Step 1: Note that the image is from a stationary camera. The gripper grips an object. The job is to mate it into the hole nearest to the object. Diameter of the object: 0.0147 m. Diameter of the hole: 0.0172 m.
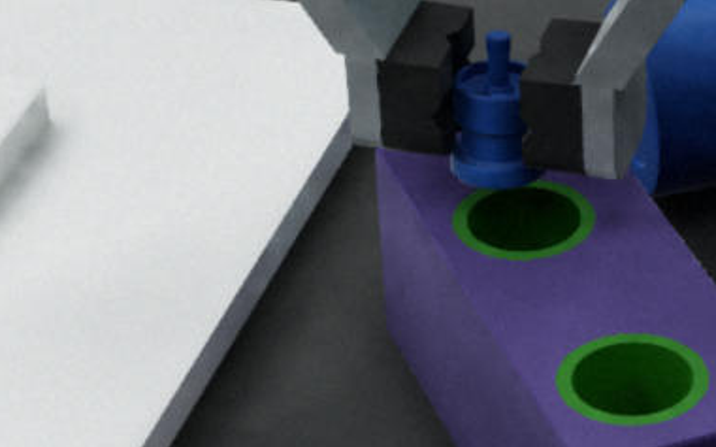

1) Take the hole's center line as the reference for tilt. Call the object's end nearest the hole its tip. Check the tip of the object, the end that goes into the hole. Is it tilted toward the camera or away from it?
Toward the camera

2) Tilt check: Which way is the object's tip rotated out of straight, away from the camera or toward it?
The tip is rotated 5° toward the camera.

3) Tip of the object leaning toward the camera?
Yes

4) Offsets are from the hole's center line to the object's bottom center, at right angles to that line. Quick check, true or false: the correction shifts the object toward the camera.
True

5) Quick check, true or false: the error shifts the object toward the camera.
False

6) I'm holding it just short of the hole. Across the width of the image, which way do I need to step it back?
To the right.

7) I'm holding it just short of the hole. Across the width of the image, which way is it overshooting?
To the left.

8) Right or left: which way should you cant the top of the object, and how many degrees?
Left, 2 degrees
